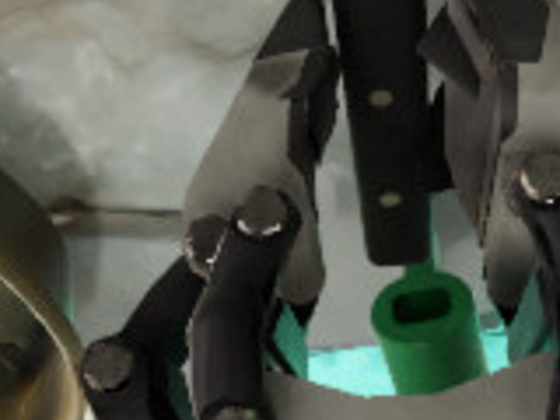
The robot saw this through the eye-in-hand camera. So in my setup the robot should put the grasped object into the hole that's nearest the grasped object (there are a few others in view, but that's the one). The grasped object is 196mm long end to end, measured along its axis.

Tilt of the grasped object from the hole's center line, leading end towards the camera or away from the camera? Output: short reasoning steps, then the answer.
If it were straight, the grasped object would be seen about 50° from end-on
It's seen about 34° from end-on
Its rear end leans 50 - 34 = 16° towards the camera, so its leading end points away from the camera
=> Away
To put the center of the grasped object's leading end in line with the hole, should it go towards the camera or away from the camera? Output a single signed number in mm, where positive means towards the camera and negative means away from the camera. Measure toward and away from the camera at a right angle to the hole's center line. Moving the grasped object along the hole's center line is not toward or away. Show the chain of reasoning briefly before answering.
Leading end at [399, 252], hole at [421, 305]
Gap along the axis ≈ 28.2 mm
Pushed straight in, it lands at [421, 327]
Its miss has a component of 20.8 px towards the camera
Scale that way ≈ 2.47 px/mm
Offset = 20.8 / 2.47 = 8.4 mm
=> -8.4
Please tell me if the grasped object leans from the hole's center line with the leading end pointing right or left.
Left
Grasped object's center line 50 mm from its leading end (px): [388, 117]
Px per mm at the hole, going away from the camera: 2.4
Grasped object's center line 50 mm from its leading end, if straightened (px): [353, 84]
